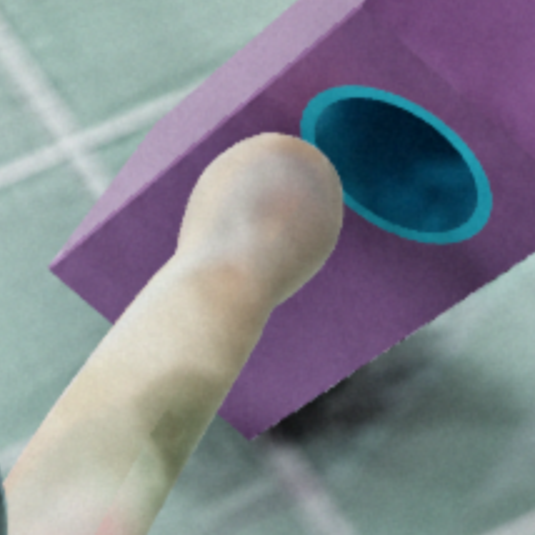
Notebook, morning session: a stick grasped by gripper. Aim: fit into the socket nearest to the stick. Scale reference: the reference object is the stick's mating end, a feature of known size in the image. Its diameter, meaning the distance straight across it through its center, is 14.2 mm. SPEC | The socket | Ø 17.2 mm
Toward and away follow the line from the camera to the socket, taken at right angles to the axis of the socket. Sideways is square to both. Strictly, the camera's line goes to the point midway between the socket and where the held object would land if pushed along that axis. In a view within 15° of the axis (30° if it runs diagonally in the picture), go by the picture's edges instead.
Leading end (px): (300, 155)
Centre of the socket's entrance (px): (395, 165)
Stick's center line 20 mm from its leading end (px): (218, 302)
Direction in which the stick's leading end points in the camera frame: [0.39, -0.68, 0.62]
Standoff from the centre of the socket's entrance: 2 mm
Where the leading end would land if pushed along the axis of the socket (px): (311, 140)

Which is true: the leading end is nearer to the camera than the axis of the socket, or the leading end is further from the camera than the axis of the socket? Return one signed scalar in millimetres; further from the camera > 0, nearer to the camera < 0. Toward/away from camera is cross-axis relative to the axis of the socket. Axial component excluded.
5

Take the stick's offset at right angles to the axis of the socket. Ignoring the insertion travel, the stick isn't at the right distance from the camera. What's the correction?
Bring it closer to the camera.

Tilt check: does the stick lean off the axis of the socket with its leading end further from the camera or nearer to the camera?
Further

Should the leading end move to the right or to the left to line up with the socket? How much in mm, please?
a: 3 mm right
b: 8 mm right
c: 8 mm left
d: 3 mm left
b

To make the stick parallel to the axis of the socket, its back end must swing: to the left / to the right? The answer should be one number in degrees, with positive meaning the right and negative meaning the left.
-5

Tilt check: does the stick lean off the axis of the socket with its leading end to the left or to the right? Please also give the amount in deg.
Left, 5°
